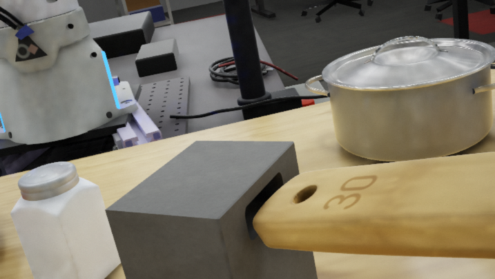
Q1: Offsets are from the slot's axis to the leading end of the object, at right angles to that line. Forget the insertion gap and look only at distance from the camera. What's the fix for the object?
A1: Move it away from the camera.
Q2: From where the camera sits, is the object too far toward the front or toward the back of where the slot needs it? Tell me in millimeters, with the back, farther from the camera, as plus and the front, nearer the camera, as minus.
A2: -1.5 mm
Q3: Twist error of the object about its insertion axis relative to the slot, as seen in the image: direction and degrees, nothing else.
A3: counterclockwise 11.1°
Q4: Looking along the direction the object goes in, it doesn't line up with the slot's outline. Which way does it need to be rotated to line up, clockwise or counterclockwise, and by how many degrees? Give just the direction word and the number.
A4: clockwise 11.1
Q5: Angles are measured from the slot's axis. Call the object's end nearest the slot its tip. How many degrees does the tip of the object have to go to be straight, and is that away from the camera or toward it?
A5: 27.0°, toward the camera
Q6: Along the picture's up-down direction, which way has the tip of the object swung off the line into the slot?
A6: Downward
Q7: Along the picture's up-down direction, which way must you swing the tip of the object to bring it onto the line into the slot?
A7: Upward
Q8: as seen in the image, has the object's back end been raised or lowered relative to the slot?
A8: it's been raised.
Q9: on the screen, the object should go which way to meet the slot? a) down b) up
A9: b
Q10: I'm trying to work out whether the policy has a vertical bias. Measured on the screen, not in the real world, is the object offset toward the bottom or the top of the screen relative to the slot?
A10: Bottom
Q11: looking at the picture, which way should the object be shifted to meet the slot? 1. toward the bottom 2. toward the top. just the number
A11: 2
